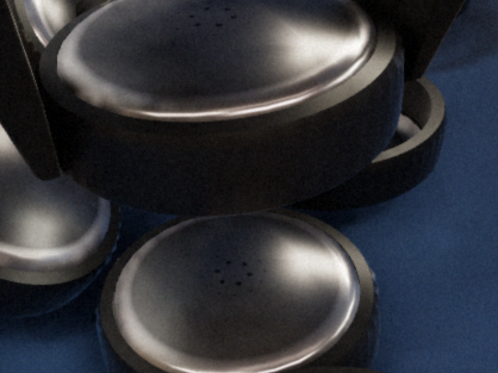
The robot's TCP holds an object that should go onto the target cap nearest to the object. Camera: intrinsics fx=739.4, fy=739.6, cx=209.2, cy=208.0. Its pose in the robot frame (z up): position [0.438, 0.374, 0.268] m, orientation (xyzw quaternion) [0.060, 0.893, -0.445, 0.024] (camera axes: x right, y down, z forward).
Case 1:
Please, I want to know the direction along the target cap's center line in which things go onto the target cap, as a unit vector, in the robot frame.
[0.00, 0.00, -1.00]
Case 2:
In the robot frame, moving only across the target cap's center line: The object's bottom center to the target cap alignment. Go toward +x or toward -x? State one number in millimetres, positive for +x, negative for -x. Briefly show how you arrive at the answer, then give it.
Move to the right ≈ -0.9 mm, along [-1.00, 0.05, 0.00]
Move away from the viewer ≈ 1.7 mm, along [-0.05, -1.00, 0.00]
x: -0.9 × -1.0 + 1.7 × -0.05 = 0.8 mm
=> 0.8
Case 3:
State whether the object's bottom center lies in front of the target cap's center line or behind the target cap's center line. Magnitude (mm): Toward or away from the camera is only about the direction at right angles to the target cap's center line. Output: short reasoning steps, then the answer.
Bottom at (221, 110), target cap at (233, 272)
Gap along the axis ≈ 37.5 mm
Pushed straight on, it lands at (238, 277)
Its miss has a component of 5.7 px toward the viewer
Scale that way ≈ 3.45 px/mm
Offset = 5.7 / 3.45 = 1.7 mm
=> 1.7 mm in front
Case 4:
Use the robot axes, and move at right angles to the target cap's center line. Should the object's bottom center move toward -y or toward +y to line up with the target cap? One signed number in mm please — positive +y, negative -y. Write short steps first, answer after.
Move to the right ≈ -0.9 mm, along [-1.00, 0.05, 0.00]
Move away from the viewer ≈ 1.7 mm, along [-0.05, -1.00, 0.00]
y: -0.9 × 0.05 + 1.7 × -1.0 = -1.7 mm
=> -1.7
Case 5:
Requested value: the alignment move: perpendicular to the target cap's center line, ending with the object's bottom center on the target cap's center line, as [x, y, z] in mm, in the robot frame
[0.8, -1.7, 0.0]
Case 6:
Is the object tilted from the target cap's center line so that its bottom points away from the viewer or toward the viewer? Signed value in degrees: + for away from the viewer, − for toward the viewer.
1
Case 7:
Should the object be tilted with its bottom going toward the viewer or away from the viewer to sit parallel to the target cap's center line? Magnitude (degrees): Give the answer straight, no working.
1 deg toward
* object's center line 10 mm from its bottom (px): (216, 55)
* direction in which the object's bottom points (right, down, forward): [0.09, 0.78, 0.61]
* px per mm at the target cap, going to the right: 5.1
